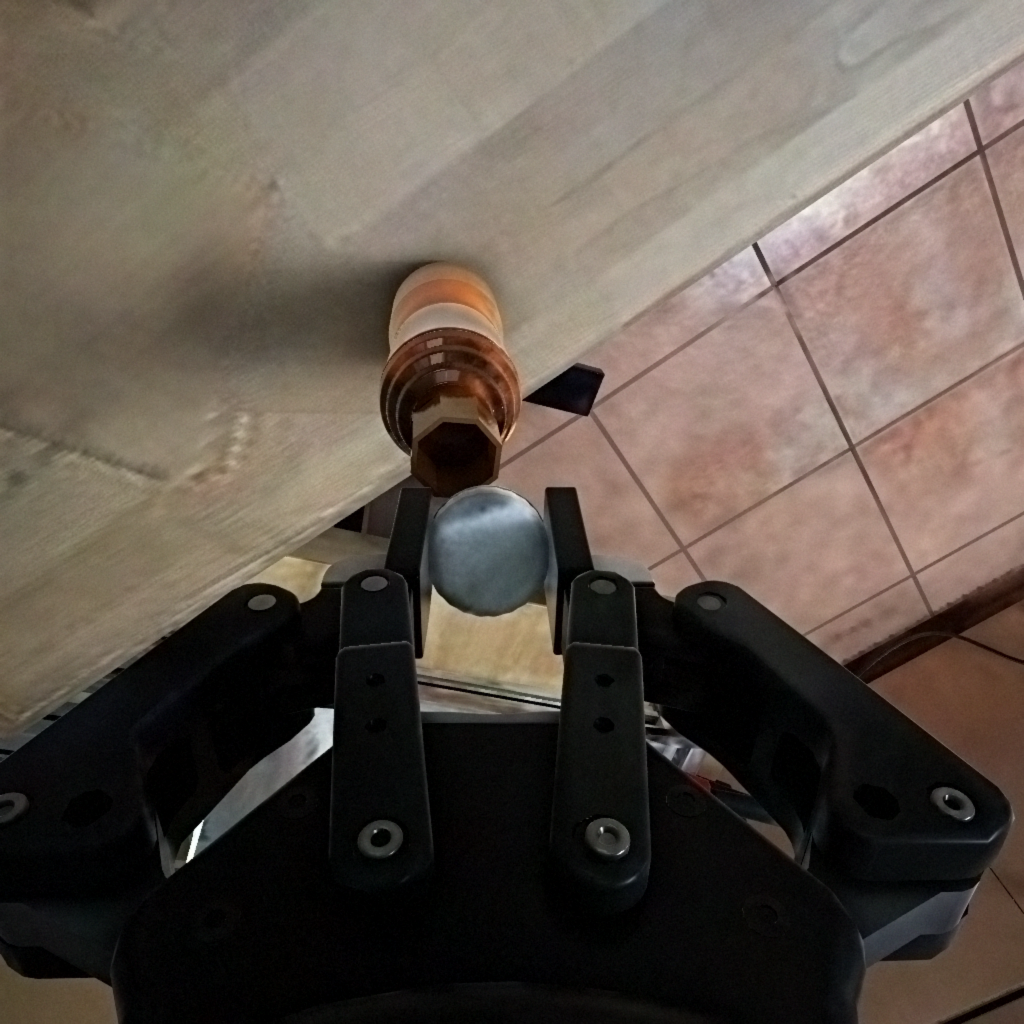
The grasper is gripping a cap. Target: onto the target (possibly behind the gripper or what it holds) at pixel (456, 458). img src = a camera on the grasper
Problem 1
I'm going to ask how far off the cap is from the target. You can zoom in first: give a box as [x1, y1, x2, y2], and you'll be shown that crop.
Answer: [280, 340, 640, 700]
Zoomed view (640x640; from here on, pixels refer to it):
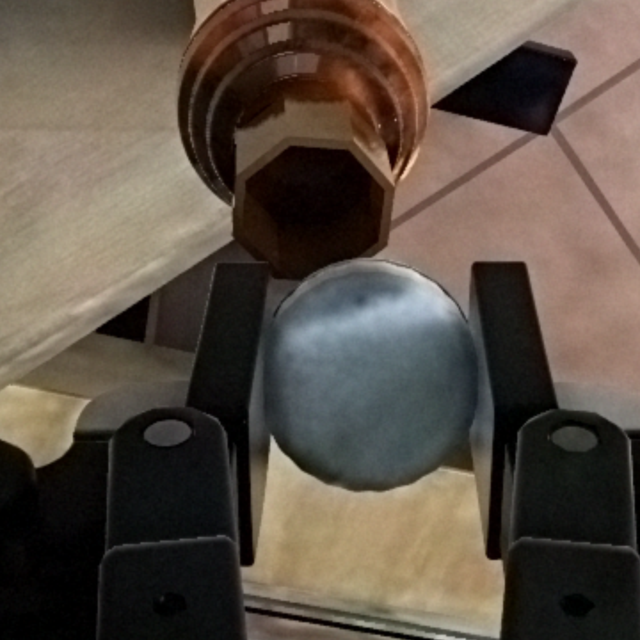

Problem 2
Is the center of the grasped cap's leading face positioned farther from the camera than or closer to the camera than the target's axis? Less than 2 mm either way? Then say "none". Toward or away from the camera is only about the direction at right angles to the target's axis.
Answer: farther

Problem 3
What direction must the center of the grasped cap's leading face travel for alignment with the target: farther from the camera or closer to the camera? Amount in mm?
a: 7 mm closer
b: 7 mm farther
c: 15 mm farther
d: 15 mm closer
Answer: d

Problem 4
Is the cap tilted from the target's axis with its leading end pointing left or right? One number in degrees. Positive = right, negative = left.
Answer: 1

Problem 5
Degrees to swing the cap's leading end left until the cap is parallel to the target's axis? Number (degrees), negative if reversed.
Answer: 1

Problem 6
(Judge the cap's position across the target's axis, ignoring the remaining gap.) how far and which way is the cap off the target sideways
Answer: 5 mm right

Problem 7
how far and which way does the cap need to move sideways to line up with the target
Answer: 5 mm left

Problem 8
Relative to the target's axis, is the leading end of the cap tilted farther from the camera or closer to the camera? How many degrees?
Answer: farther, 26°

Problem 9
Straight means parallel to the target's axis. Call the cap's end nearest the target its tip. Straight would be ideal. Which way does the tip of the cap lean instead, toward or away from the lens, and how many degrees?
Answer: Away from the lens, 26°

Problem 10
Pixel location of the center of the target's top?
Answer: [313, 211]

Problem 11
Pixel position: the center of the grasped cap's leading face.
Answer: [368, 365]

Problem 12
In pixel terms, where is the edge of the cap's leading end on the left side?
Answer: [261, 379]

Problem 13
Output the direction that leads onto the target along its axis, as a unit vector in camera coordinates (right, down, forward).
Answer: [-0.11, -0.49, 0.87]

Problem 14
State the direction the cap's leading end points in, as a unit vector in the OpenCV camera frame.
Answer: [-0.04, -0.07, 1.00]

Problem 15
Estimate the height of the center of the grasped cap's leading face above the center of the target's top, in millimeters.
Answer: 19 mm

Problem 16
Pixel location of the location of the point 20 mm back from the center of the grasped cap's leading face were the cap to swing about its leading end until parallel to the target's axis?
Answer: [381, 450]

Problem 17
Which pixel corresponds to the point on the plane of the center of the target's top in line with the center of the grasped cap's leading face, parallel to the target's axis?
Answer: [358, 299]
